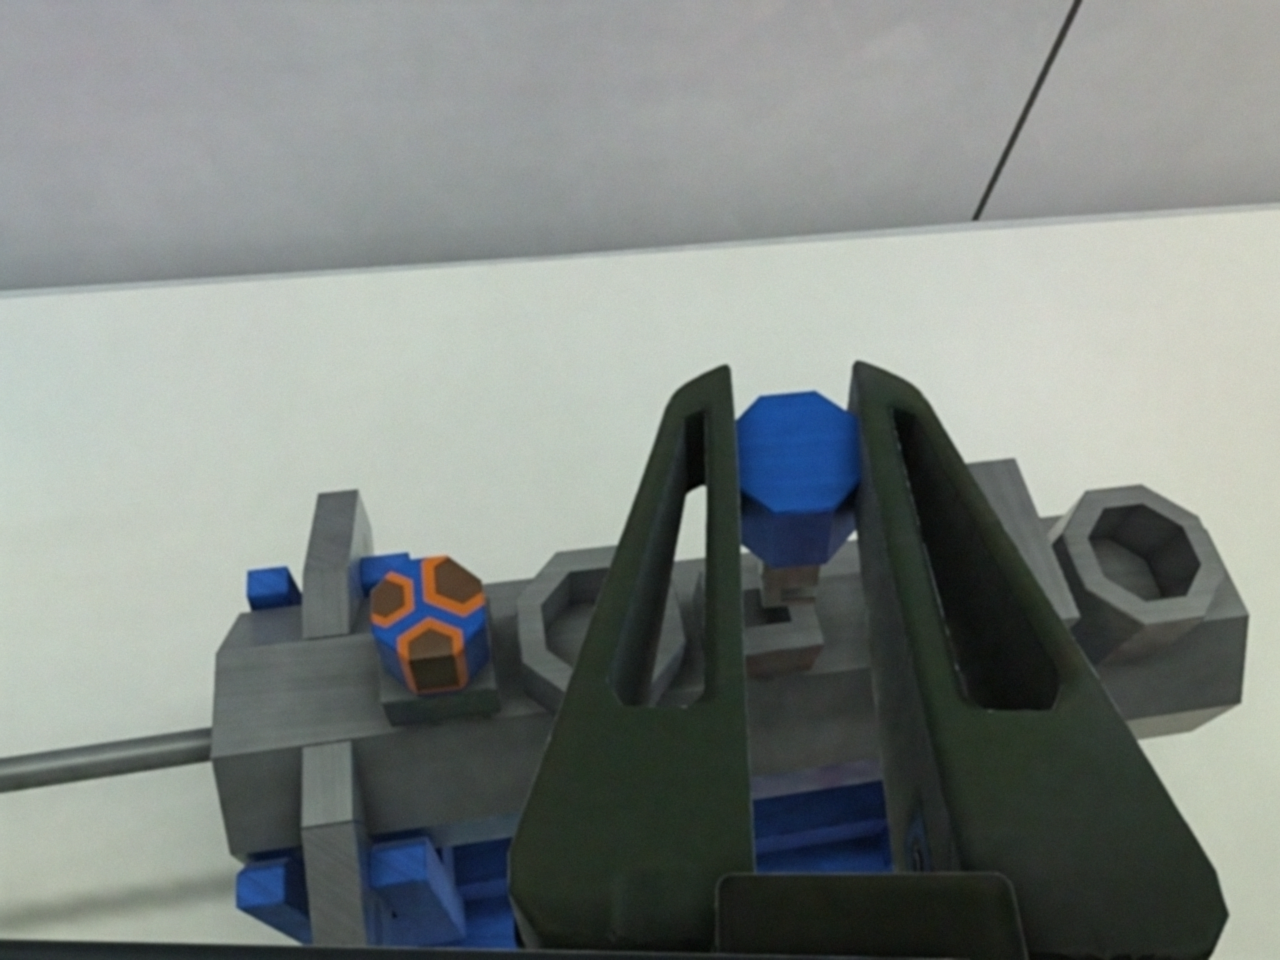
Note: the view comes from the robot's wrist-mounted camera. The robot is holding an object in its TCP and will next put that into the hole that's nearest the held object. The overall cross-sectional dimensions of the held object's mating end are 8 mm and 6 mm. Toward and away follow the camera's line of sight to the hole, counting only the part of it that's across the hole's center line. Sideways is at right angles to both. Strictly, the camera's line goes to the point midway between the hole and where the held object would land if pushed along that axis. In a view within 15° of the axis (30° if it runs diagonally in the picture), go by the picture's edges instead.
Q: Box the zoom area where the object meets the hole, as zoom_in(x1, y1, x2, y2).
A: zoom_in(670, 500, 890, 720)
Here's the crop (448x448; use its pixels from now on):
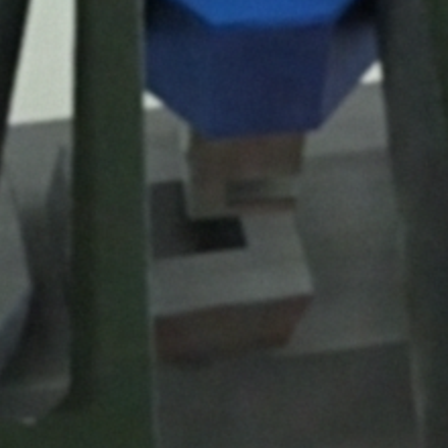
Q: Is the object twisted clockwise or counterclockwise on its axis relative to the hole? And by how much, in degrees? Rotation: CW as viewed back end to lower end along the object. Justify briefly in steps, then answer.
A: Across its lower end, its midline runs from [184, 183] to [292, 174]
Matched to the hole, that would run from [185, 189] to [291, 168]
So it's rolled about 7° clockwise
Final answer: Clockwise, 7°
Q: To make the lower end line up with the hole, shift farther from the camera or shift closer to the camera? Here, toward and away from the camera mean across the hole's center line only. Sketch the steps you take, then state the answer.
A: Lower end at [238, 178], hole at [186, 216]
Gap along the axis ≈ 14.3 mm
Pushed straight in, it lands at [204, 253]
Its miss has a component of 26.5 px closer to the camera
Scale that way ≈ 11.25 px/mm
Offset = 26.5 / 11.25 = 2.4 mm
Final answer: Farther
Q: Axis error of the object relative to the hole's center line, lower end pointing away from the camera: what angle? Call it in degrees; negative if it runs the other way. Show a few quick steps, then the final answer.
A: Lower end at [238, 178]
20 mm back along its center line: [245, 64]
If it were straight, that would be at [295, 51]
The difference has a component of 28.8 px closer to the camera
At about 13.06 px/mm, that's 28.8 / 13.06 = 2.2 mm
Its back end leans asin(2.2 / 20) = 6° that way, so its lower end points farther from the camera
Final answer: 6
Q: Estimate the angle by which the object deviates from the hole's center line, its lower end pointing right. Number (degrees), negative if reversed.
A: 8
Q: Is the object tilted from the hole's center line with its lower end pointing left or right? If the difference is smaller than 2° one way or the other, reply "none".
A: Right
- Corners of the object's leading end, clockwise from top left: [180, 146], [287, 137], [297, 212], [188, 221]
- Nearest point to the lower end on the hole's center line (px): [218, 139]
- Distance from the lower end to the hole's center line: 3.4 mm
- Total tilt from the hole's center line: 10°
